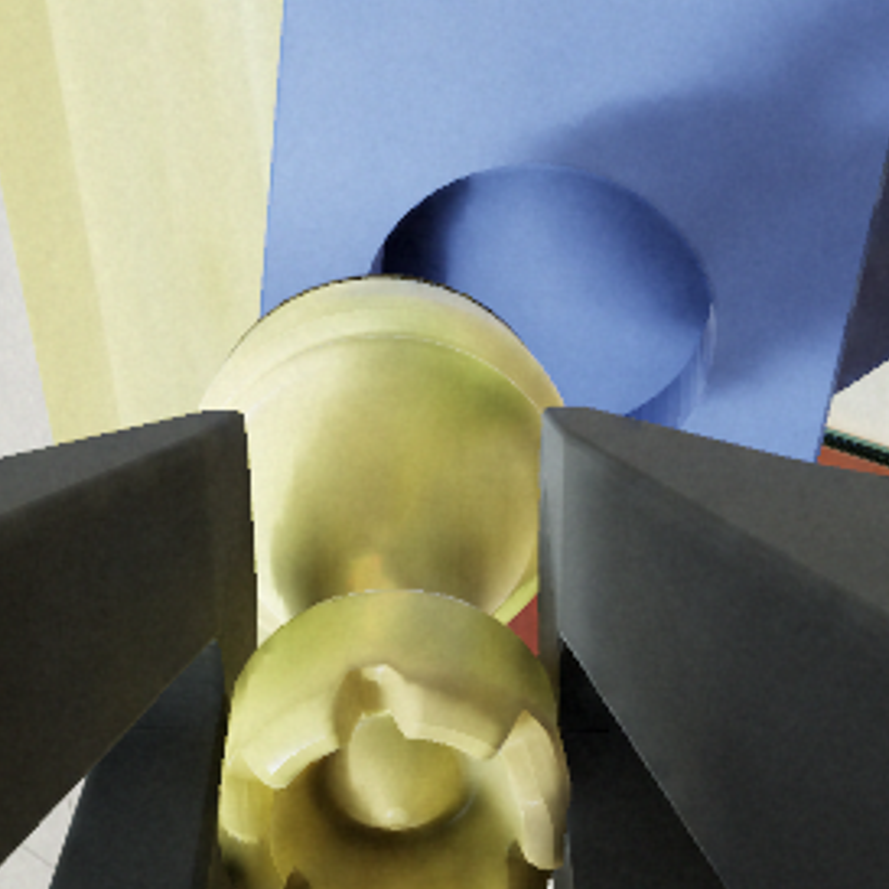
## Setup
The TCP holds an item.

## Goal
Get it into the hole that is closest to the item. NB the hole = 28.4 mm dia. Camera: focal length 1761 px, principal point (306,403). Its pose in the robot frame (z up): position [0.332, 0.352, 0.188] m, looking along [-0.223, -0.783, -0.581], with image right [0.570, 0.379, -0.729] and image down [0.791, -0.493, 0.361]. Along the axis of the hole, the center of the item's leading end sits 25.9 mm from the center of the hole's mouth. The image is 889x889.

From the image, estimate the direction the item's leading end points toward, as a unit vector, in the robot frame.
[-0.53, -0.48, -0.69]
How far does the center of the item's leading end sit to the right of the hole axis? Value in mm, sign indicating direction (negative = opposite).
-9
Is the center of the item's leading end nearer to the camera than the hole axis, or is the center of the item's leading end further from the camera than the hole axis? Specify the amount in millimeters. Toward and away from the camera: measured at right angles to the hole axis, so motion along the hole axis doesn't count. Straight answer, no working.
nearer, 1 mm
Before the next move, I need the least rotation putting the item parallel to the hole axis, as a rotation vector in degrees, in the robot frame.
[6, -8, 1]
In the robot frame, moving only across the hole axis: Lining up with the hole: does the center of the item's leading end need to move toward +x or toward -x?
+x
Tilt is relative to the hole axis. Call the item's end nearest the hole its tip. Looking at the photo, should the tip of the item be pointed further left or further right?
It should be pointed further right.
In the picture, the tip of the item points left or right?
left
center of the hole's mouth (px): (534,333)
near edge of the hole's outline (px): (582,170)
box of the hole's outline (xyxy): [359, 164, 714, 489]
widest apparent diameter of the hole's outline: 356 px
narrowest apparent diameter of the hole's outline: 324 px
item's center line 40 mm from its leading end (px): (396,815)
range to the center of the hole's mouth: 14.3 cm
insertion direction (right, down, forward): [0.19, -0.42, 0.88]
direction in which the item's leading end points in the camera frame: [0.02, -0.43, 0.90]
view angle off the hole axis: 23°
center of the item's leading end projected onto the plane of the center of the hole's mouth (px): (429,293)
